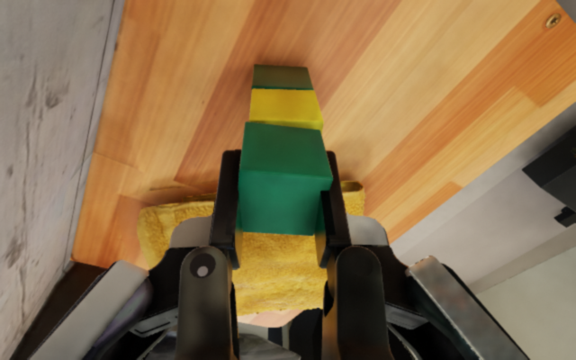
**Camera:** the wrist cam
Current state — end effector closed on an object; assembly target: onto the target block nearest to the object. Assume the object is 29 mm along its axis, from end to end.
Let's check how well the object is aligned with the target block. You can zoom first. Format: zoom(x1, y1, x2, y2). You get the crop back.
zoom(170, 90, 330, 250)
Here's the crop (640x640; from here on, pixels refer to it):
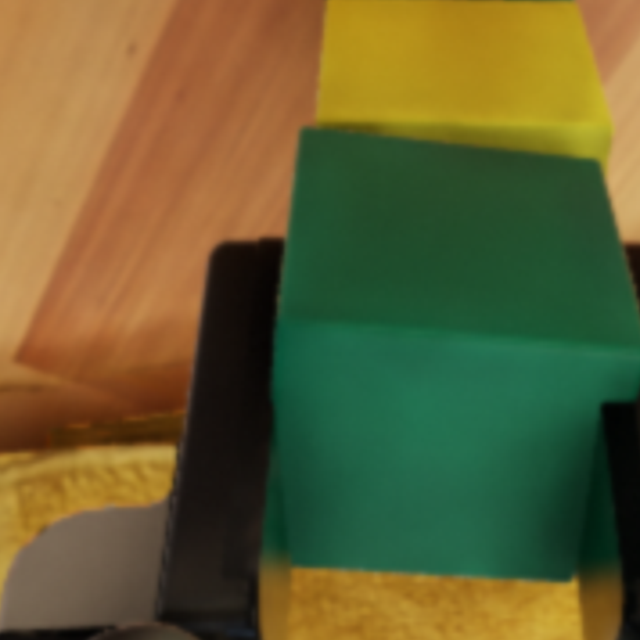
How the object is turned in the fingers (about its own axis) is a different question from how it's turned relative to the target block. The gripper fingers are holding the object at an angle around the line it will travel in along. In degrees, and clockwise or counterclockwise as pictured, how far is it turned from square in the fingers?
6.7 degrees, clockwise
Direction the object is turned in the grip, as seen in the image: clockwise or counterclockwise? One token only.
clockwise
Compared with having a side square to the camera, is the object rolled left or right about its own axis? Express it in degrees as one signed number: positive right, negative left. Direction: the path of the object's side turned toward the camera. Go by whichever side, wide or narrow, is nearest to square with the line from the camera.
10.1
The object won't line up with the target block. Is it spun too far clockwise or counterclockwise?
It's spun 6.1° too far clockwise.
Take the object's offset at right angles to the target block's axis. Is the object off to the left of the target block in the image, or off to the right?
It's off to the left.
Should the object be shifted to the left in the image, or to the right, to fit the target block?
It should be shifted to the right.
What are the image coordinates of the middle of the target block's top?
(459, 246)
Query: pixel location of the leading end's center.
(432, 263)
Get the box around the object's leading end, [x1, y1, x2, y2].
[282, 121, 602, 379]
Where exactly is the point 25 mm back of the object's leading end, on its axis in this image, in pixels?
(440, 434)
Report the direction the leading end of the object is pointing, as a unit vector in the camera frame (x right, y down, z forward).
[-0.05, -0.66, 0.75]
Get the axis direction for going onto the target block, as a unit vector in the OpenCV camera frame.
[-0.06, -0.66, 0.75]
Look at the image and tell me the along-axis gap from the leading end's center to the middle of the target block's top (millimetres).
2.7 mm
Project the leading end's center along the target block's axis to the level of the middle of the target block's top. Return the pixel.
(431, 247)
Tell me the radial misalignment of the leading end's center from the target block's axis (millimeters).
2.9 mm
